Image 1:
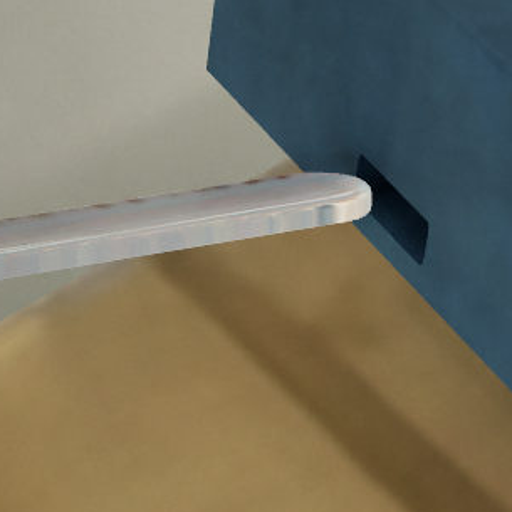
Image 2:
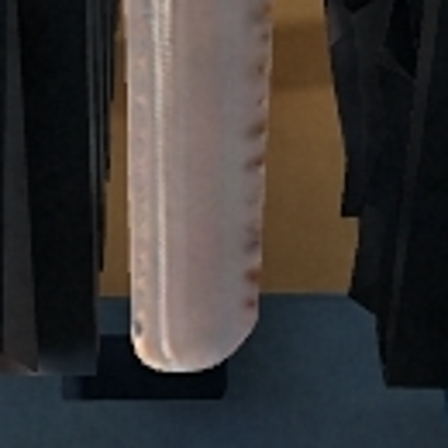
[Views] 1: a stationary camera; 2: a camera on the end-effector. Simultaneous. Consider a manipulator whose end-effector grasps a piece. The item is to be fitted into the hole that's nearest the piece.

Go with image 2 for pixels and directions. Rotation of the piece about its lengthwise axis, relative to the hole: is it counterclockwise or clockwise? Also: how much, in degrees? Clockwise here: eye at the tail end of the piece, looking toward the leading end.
counterclockwise, 14.2°
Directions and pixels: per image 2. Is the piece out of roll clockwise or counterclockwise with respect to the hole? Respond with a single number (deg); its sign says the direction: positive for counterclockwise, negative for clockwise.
14.2
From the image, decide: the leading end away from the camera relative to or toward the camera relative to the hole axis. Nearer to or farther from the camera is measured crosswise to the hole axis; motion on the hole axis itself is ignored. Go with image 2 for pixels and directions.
toward
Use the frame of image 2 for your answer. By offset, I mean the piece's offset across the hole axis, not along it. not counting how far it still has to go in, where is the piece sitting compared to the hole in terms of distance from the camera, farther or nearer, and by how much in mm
nearer, 0.8 mm
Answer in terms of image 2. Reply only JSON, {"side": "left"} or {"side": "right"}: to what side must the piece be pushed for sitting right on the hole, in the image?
{"side": "left"}
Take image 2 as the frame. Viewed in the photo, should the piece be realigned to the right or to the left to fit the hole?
Left
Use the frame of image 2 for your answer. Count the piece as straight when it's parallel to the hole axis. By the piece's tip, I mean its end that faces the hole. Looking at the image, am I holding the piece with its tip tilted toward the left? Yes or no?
Yes
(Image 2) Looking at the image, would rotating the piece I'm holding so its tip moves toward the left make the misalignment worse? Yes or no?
Yes
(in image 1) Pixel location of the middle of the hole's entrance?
(390, 209)
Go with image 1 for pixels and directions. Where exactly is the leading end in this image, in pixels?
(368, 191)
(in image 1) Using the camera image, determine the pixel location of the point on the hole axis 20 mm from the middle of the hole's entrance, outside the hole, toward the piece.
(213, 253)
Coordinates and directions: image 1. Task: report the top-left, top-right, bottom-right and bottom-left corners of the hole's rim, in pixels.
(359, 151), (429, 223), (422, 268), (352, 195)
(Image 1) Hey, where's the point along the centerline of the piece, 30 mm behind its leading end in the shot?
(80, 237)
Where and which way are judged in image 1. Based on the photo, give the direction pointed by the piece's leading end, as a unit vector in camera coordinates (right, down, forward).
[0.84, -0.14, 0.52]
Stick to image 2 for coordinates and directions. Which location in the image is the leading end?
(189, 361)
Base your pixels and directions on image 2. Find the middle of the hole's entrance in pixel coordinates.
(144, 366)
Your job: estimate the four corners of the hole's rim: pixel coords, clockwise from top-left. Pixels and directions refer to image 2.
(66, 335), (227, 333), (226, 399), (58, 401)
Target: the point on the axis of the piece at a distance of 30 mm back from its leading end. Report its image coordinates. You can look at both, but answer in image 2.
(194, 90)
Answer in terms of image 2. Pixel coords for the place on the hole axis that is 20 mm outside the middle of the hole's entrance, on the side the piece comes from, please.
(108, 197)
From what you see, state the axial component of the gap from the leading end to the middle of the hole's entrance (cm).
0.03 cm
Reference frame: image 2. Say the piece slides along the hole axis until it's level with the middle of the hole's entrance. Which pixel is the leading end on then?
(190, 364)
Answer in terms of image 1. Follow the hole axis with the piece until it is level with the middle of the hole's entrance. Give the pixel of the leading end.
(371, 190)
